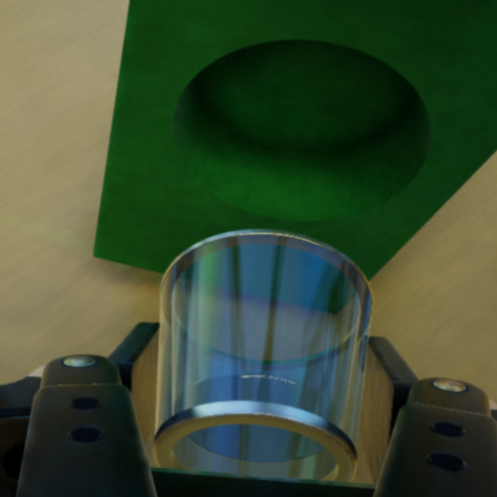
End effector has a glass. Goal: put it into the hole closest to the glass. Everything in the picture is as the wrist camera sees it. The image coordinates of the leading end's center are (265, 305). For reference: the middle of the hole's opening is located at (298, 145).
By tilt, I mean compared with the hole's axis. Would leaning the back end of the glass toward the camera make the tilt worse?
Yes

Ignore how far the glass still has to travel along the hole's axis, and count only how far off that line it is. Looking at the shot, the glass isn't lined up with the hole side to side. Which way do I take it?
Right

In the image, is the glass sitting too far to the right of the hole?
No

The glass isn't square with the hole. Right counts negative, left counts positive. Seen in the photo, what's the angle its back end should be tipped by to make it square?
1.6°

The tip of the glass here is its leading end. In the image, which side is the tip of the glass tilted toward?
Left

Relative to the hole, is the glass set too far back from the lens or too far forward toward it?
Too far back from the lens, 29.2 mm.

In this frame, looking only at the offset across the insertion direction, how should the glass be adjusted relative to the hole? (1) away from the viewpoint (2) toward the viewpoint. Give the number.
2
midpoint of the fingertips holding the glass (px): (261, 367)
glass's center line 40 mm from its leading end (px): (253, 465)
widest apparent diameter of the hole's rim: 258 px
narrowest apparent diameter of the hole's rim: 181 px
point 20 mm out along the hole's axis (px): (291, 222)
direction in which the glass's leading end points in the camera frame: [0.08, -0.74, 0.67]
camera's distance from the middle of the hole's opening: 13.6 cm
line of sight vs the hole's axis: 47.5°
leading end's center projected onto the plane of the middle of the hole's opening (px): (274, 224)
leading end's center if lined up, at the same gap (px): (290, 236)
